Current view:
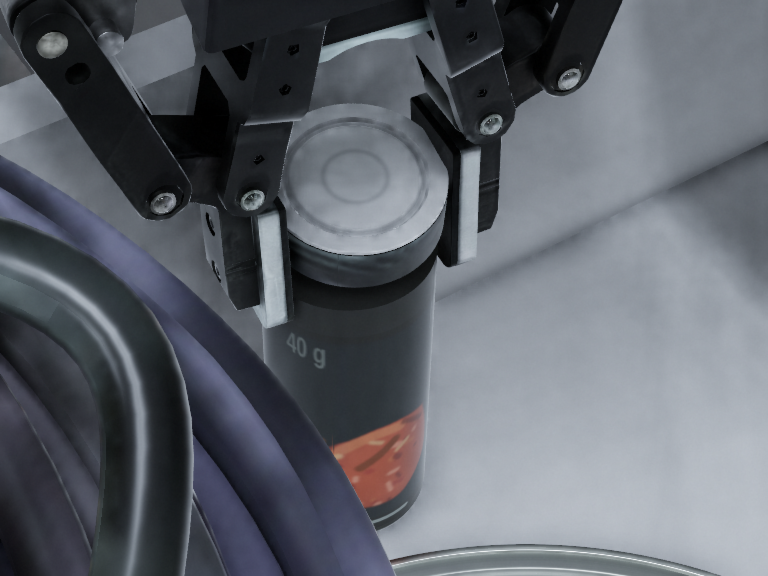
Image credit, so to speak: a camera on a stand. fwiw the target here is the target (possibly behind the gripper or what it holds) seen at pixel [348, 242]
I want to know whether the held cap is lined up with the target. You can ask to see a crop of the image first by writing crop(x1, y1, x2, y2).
crop(210, 20, 560, 370)
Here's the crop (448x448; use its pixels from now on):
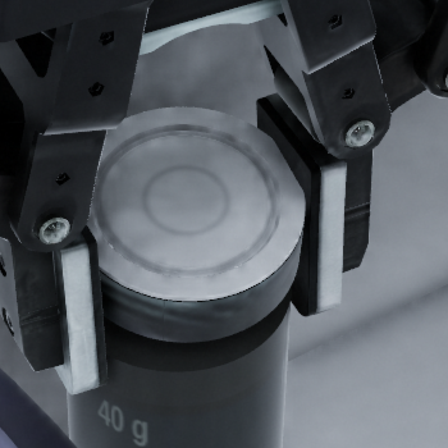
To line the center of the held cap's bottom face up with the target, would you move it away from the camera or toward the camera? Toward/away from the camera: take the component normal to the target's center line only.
Toward
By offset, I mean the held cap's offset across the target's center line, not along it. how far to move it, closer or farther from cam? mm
closer, 1 mm
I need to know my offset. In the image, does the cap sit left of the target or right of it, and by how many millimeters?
Right of it, 1 mm
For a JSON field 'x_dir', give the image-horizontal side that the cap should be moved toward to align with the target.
left
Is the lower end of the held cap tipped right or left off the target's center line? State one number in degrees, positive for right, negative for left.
-2
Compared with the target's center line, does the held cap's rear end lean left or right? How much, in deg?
2° right
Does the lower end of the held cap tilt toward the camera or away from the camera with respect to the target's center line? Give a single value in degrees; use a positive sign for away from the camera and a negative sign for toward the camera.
8
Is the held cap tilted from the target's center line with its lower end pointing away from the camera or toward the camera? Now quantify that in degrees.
8° away
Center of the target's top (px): (176, 284)
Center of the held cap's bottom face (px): (182, 245)
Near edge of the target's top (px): (176, 372)
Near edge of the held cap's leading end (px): (182, 342)
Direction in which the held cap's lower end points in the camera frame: [-0.05, 0.55, 0.83]
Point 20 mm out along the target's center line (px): (176, 203)
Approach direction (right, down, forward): [-0.02, 0.66, 0.75]
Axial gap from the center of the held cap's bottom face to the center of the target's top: 9 mm
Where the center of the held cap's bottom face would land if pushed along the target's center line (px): (182, 279)
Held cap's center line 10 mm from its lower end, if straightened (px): (183, 203)
